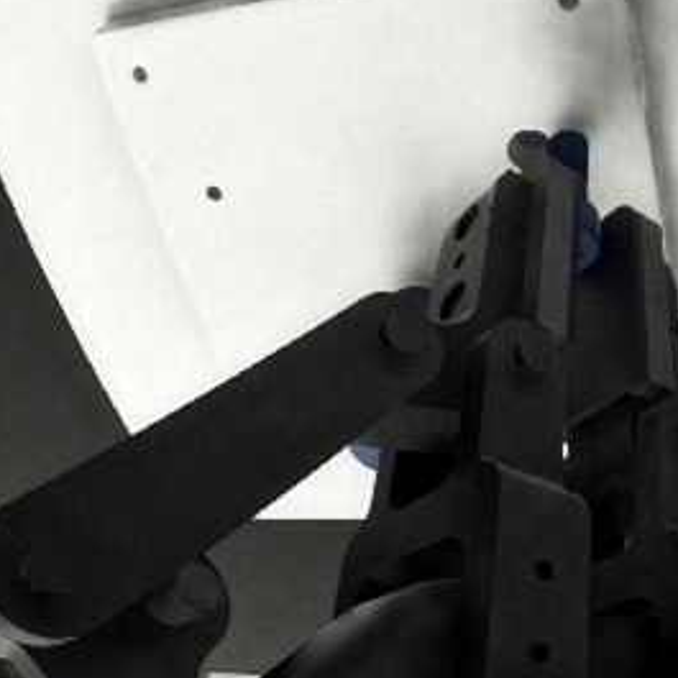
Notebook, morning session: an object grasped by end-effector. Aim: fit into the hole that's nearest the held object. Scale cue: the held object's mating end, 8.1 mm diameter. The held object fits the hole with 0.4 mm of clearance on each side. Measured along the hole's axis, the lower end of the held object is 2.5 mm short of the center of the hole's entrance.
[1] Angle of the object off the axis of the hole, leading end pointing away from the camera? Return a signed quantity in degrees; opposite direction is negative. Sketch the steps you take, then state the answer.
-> Leading end at [567, 144]
10 mm back along its center line: [566, 179]
If it were straight, that would be at [567, 169]
The difference has a component of 10.8 px further from the camera
At about 4.75 px/mm, that's 10.8 / 4.75 = 2.3 mm
Its back end leans asin(2.3 / 10) = 13° that way, so its leading end points nearer to the camera
So: -13
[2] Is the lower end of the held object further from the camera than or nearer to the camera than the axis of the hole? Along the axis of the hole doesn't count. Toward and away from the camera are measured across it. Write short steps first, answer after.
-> Leading end at [567, 144], hole at [529, 150]
Gap along the axis ≈ 2.5 mm
Pushed straight in, it lands at [568, 138]
Its miss has a component of 14.5 px nearer to the camera
Scale that way ≈ 4.52 px/mm
Offset = 14.5 / 4.52 = 3.2 mm
So: nearer
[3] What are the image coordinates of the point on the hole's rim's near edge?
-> [530, 130]
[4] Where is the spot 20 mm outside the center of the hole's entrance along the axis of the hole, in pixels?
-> [524, 203]
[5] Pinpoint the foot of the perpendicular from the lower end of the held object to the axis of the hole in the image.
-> [529, 156]
